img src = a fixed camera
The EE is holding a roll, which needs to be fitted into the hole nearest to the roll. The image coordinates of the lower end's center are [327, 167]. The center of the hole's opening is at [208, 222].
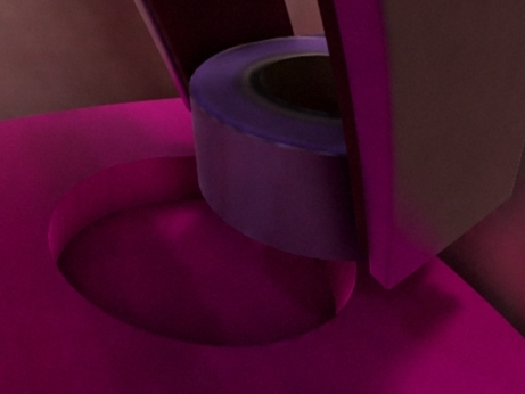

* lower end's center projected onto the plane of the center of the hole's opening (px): [316, 204]
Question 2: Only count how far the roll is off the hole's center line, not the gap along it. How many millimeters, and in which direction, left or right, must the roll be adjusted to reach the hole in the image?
16.7 mm, left
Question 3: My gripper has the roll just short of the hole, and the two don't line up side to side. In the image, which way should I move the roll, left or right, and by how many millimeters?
Left, 16.7 mm
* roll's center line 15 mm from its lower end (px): [333, 88]
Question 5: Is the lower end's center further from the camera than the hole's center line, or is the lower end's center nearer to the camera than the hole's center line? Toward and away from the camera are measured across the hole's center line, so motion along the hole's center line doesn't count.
further
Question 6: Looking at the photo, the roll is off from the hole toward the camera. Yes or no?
No
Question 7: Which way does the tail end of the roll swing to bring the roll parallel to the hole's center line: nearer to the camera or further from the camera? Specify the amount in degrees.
further, 8.5°
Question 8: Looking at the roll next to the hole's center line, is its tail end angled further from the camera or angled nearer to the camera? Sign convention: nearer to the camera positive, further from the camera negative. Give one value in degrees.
+8.5
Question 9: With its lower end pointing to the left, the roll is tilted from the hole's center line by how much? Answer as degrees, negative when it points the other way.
-10.0
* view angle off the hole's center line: 56.8°
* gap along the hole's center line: 7.6 mm
